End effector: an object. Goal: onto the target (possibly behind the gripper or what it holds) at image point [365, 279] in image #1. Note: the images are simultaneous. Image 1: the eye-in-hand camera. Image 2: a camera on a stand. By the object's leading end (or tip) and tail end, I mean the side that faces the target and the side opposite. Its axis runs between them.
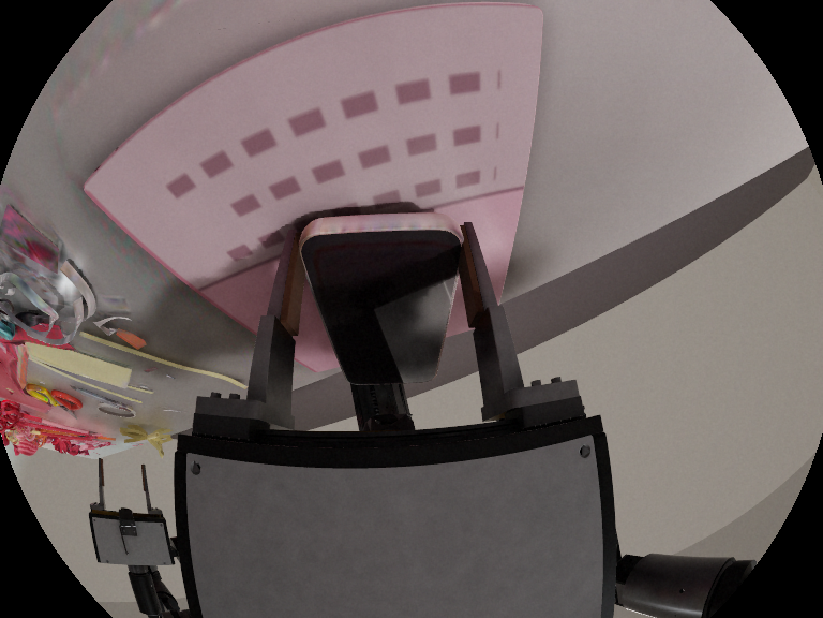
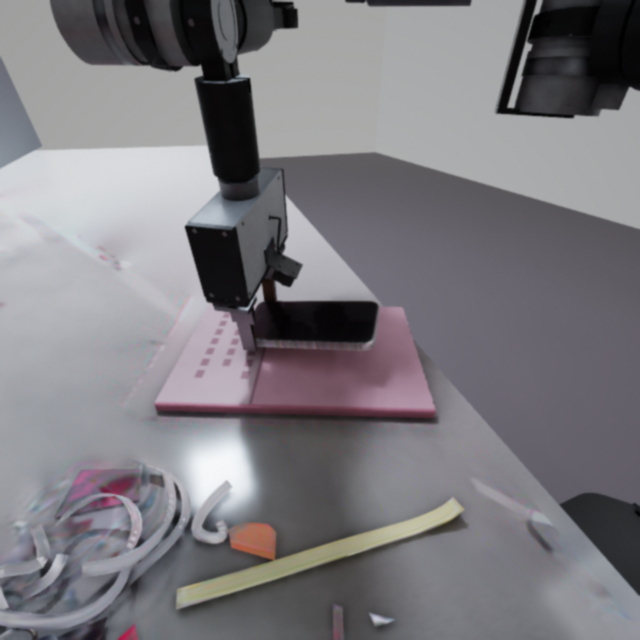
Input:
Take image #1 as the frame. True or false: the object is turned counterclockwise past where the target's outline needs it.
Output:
False
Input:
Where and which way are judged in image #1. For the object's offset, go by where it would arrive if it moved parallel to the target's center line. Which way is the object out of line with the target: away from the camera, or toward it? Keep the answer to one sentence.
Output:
It is out of line away from the camera.
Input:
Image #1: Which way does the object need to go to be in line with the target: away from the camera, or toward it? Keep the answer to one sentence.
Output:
It needs to go toward the camera.
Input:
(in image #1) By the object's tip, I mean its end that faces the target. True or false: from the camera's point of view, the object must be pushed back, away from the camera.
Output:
False
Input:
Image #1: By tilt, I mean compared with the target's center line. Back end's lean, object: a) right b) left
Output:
b
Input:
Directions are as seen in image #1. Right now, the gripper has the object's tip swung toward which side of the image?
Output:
Right
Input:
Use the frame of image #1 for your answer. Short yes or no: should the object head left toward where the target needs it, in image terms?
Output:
Yes
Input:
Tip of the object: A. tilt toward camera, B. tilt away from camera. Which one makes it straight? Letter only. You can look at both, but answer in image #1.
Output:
A
